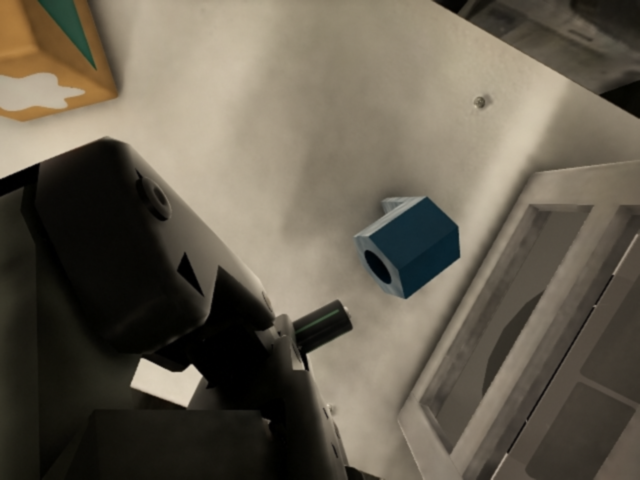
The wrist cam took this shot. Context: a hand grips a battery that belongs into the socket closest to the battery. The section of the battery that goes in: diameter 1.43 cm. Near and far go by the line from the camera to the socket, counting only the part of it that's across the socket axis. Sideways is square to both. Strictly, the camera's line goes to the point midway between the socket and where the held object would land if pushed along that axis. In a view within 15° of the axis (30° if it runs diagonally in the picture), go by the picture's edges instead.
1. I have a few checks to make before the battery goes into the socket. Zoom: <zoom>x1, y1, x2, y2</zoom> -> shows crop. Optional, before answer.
<zoom>250, 200, 430, 380</zoom>
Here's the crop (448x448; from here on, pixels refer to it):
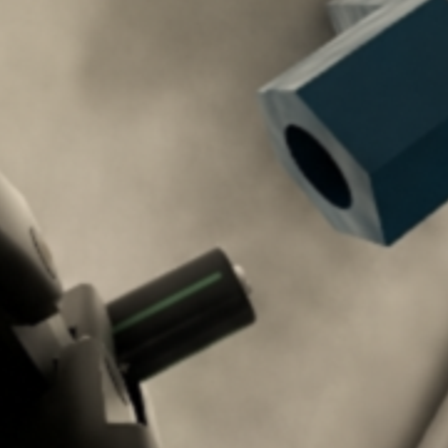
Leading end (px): (245, 278)
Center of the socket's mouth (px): (317, 167)
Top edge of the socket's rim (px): (286, 126)
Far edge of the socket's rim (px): (305, 177)
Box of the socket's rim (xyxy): [284, 124, 352, 209]
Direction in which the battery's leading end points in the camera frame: [0.90, -0.44, 0.07]
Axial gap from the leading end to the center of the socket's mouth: 22 mm
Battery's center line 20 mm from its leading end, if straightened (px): (148, 350)
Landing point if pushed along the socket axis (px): (345, 204)
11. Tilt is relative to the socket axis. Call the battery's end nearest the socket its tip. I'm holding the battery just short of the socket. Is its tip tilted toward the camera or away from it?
Toward the camera.
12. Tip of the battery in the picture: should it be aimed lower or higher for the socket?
higher
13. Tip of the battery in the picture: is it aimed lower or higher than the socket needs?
lower
